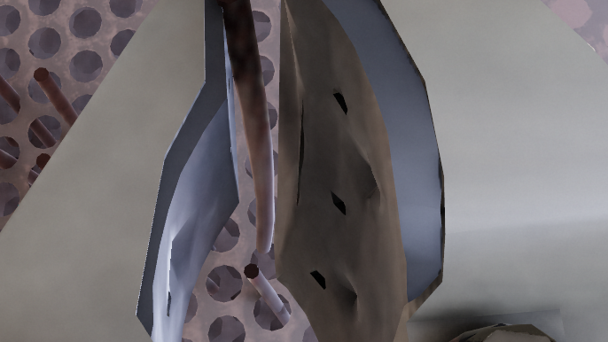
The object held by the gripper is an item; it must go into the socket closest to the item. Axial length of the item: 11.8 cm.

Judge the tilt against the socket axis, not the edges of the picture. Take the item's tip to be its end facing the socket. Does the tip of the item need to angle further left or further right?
Further right
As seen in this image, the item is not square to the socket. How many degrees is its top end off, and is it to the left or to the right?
4 degrees, to the right
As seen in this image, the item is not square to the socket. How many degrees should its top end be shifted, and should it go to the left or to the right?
4 degrees, to the left
